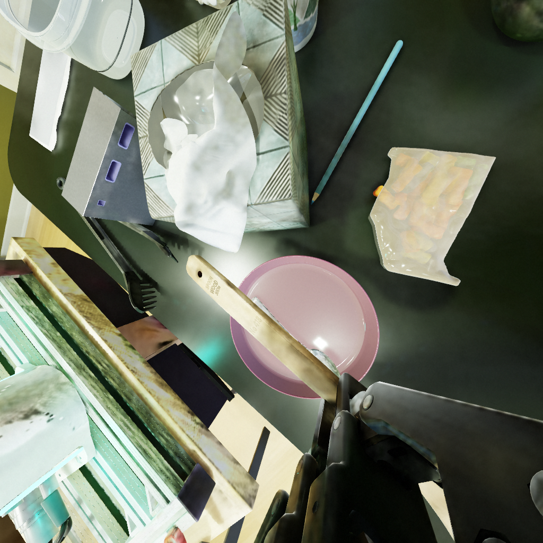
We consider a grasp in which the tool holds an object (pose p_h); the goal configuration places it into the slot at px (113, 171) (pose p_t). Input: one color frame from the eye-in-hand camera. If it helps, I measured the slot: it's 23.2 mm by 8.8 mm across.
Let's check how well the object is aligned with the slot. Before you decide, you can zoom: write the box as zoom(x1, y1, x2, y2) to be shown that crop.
zoom(20, 120, 280, 380)
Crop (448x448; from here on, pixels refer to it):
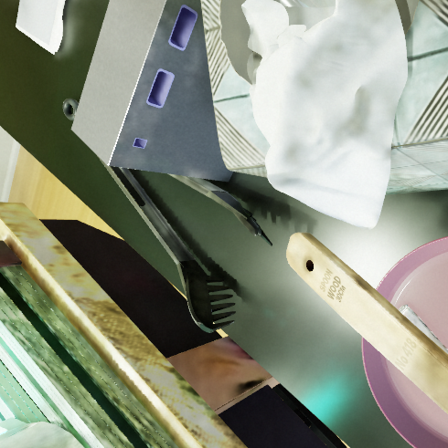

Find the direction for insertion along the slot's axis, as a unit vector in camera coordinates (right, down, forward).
[-0.75, -0.64, 0.15]

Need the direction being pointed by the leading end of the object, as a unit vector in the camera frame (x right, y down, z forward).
[-0.74, -0.54, 0.39]

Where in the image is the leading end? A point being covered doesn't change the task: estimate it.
(293, 243)

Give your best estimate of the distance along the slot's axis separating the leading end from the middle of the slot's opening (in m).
0.1568

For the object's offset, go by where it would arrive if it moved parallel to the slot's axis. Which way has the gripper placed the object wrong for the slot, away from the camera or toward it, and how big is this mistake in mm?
Toward the camera, 14.0 mm.

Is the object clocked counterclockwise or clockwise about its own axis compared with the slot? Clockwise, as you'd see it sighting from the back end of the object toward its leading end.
counterclockwise

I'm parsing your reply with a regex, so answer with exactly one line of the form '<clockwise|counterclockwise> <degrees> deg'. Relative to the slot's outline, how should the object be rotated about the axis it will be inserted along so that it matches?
clockwise 9 deg

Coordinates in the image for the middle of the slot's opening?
(160, 89)

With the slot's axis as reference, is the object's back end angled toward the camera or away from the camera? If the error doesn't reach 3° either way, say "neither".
toward
